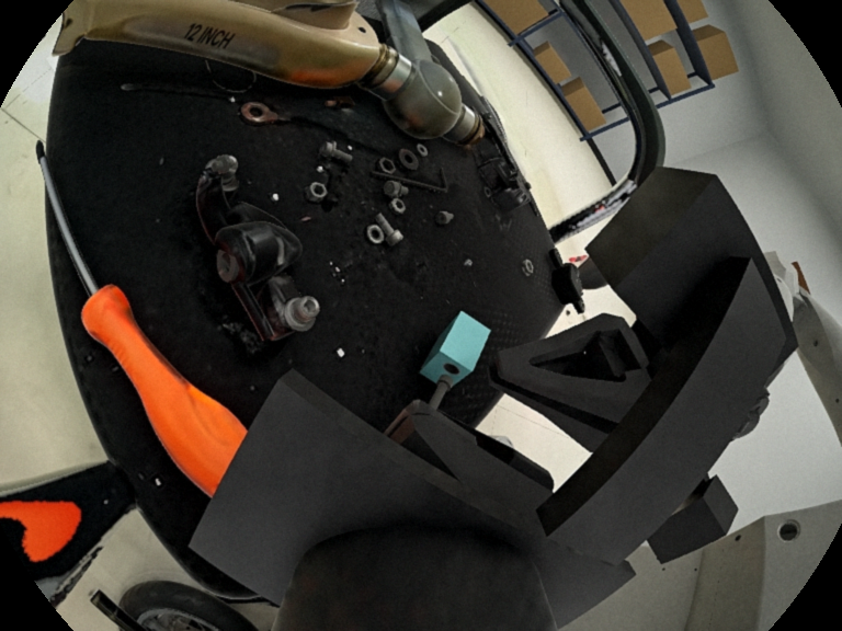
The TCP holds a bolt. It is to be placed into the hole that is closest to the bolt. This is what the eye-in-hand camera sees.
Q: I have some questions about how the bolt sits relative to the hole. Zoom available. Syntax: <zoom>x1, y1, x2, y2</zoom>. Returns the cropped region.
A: <zoom>390, 330, 500, 440</zoom>
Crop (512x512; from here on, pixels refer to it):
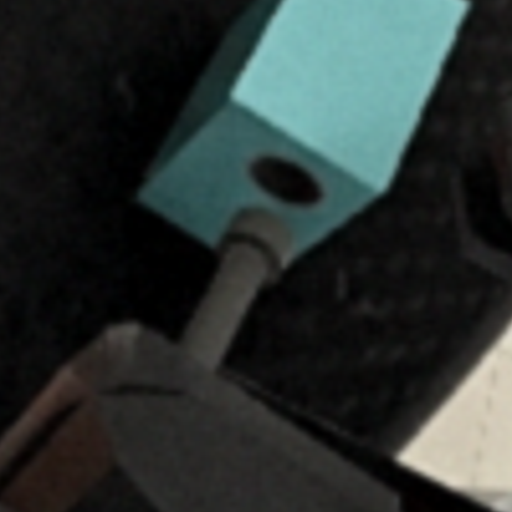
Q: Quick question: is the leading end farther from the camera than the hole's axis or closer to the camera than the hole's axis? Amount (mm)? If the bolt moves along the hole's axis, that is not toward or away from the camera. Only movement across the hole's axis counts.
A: closer, 2 mm
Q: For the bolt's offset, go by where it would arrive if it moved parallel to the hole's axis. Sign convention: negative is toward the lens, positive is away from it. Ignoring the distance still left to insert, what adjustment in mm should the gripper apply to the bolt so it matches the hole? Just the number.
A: 2
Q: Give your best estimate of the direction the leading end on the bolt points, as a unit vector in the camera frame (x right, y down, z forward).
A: [0.41, -0.53, 0.74]
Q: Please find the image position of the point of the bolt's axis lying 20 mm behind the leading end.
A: [196, 353]
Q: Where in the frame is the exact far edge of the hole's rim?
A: [276, 198]
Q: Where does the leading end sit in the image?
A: [264, 229]
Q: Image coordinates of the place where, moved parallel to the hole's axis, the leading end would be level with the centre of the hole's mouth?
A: [292, 175]
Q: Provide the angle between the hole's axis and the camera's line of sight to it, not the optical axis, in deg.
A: 59°
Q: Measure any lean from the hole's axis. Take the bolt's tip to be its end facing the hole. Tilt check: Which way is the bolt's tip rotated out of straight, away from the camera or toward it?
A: The tip is rotated 12° away from the camera.
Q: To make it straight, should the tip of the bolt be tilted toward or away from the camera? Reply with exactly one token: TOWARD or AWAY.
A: TOWARD
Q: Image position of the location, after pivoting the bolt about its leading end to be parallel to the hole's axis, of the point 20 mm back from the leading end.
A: [190, 371]
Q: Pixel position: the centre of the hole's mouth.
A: [285, 181]
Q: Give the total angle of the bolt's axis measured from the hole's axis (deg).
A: 12°
